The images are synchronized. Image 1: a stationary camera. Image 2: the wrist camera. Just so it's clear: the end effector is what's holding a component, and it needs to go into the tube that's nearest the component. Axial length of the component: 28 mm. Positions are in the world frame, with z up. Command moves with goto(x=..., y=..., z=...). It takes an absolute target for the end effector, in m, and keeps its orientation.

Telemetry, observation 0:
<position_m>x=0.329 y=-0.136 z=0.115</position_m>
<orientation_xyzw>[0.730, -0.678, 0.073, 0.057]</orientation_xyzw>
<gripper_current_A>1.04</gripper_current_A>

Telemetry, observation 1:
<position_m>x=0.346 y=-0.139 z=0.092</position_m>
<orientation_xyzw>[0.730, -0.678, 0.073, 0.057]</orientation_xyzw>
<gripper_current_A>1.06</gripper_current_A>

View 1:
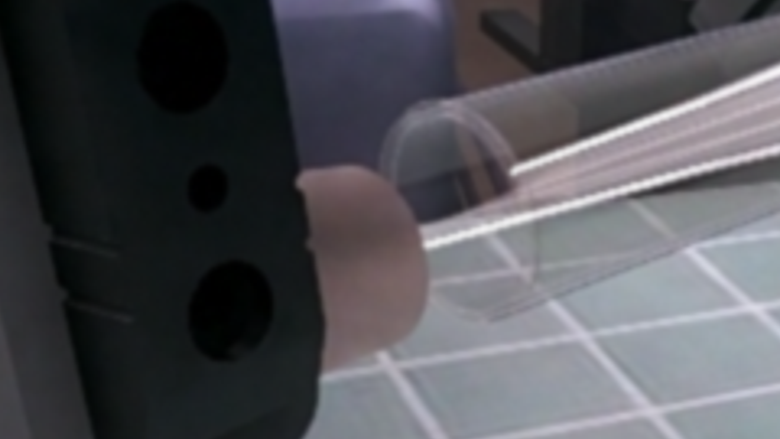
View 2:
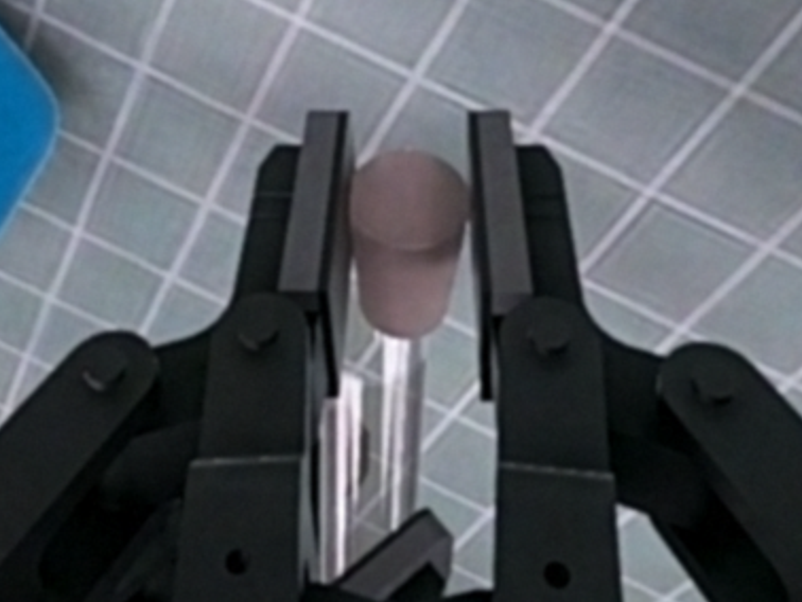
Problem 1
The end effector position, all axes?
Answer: x=0.346 y=-0.139 z=0.092
